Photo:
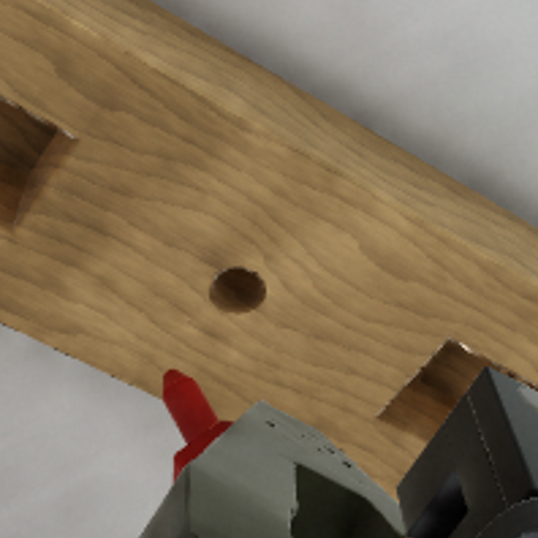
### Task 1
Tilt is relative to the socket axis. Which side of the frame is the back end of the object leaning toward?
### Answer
Right
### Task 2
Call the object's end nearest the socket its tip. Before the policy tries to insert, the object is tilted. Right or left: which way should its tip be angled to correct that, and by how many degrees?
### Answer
Right, 24 degrees
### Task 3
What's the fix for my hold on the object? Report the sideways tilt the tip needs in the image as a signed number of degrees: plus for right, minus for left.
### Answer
24°
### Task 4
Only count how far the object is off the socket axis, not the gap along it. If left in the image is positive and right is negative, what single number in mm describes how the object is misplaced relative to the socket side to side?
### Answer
+11.7 mm
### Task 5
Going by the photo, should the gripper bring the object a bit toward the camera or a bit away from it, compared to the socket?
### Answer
A bit toward the camera, 9.9 mm.
